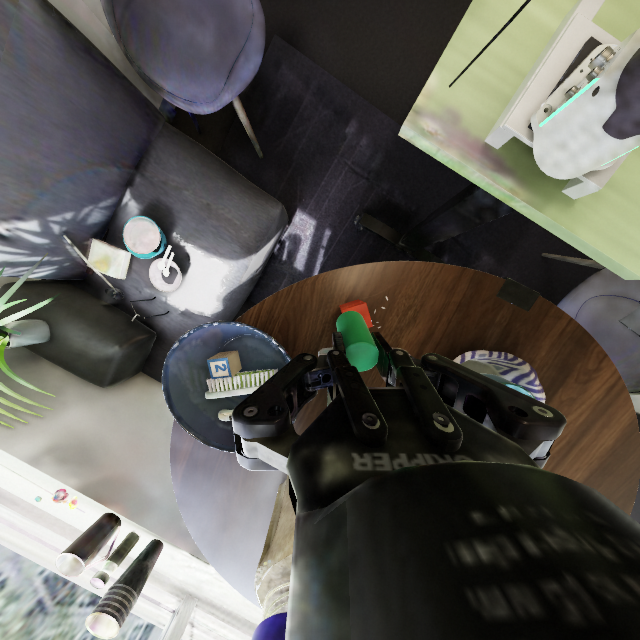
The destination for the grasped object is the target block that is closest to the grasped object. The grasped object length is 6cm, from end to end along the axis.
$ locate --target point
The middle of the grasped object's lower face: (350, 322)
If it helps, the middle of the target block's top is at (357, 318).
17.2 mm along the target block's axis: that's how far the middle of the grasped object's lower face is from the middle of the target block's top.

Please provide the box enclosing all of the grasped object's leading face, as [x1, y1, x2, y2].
[336, 310, 364, 334]
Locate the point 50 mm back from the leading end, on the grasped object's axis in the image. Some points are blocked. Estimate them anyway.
(358, 351)
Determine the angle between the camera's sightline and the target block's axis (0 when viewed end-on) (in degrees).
12 degrees
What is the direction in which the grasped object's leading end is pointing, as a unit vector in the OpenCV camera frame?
[0.00, -0.45, 0.89]
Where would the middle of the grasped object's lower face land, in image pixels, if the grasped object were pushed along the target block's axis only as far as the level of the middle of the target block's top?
(348, 320)
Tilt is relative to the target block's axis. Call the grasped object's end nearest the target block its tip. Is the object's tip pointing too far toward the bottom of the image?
No
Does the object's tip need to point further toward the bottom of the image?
Yes
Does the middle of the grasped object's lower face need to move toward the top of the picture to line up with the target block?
Yes
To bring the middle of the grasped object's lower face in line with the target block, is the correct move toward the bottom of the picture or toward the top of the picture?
Up
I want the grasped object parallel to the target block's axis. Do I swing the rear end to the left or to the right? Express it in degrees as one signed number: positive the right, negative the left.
-3
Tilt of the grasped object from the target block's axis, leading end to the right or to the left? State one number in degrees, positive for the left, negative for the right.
3
